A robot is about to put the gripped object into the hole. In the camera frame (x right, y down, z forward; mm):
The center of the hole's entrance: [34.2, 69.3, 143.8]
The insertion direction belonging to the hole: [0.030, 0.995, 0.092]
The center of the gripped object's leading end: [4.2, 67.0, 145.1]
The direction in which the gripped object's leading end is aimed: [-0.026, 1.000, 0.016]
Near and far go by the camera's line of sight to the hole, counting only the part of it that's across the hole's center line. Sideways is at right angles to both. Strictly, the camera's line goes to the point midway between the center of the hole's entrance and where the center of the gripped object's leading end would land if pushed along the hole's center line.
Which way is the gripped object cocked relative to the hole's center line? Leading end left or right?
left

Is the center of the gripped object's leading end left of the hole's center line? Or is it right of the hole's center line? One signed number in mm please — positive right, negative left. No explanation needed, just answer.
-29.8

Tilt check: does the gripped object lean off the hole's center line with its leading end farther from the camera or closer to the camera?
closer
